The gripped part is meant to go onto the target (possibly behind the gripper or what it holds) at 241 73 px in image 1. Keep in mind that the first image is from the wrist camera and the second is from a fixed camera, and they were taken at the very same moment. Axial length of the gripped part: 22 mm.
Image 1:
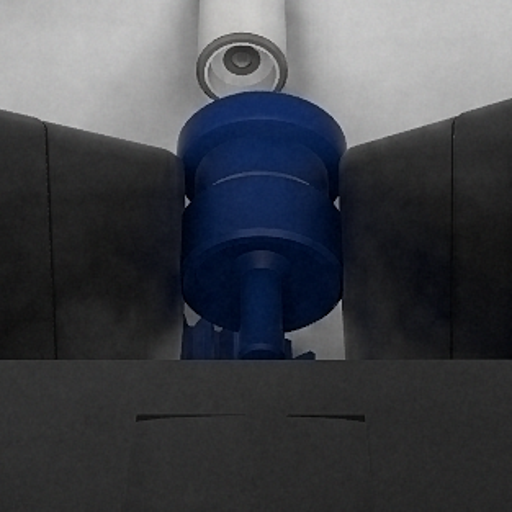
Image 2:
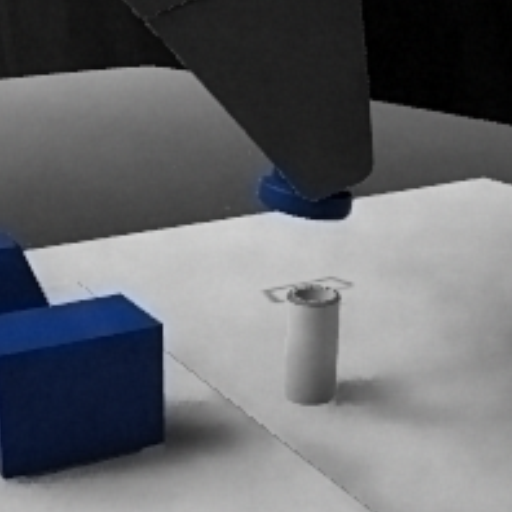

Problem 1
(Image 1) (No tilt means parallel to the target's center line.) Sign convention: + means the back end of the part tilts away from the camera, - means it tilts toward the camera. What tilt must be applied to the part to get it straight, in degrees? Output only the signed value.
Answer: -10.2
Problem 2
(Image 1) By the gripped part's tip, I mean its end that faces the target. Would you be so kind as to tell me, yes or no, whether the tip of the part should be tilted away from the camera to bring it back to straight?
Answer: Yes
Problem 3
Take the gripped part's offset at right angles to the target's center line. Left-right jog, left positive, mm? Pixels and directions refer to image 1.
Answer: 1.7 mm
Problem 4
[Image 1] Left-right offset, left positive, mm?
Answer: -1.7 mm
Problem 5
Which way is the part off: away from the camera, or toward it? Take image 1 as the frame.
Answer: toward
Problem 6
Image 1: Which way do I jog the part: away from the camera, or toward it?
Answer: away
